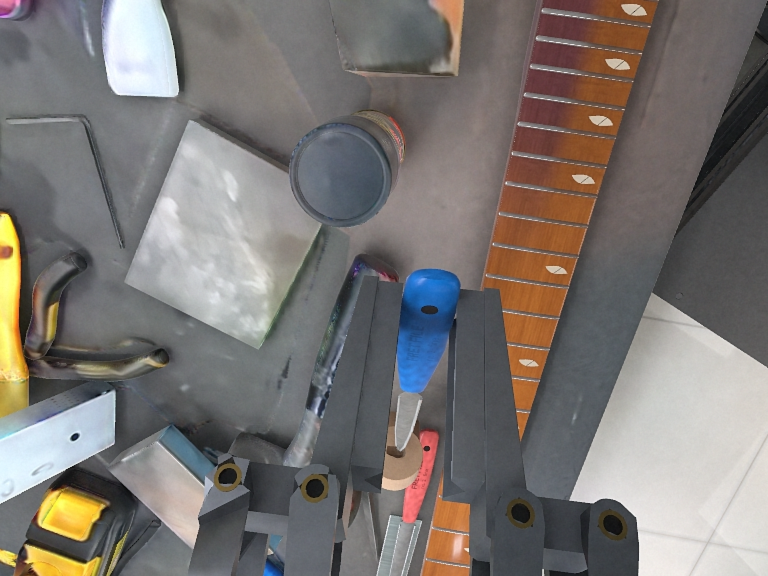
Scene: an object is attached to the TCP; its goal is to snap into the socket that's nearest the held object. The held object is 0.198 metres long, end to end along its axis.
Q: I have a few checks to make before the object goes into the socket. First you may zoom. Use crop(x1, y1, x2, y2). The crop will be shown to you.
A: crop(340, 400, 440, 500)
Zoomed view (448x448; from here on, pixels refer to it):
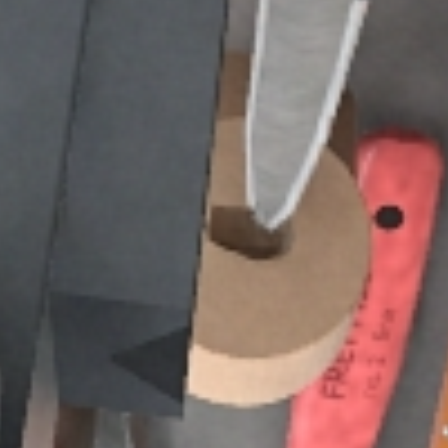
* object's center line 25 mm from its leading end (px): (277, 178)
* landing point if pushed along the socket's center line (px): (265, 236)
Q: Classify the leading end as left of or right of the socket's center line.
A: right
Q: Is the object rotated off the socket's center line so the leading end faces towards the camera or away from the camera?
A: away
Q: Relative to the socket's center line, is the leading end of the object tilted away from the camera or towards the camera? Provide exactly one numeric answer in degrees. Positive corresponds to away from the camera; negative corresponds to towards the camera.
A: 5
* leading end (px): (268, 225)
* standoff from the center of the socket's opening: 5 mm
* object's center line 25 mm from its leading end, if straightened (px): (281, 161)
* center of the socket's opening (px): (250, 234)
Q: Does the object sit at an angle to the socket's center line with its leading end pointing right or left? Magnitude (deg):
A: 0 degrees
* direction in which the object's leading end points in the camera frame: [-0.02, 0.52, 0.85]
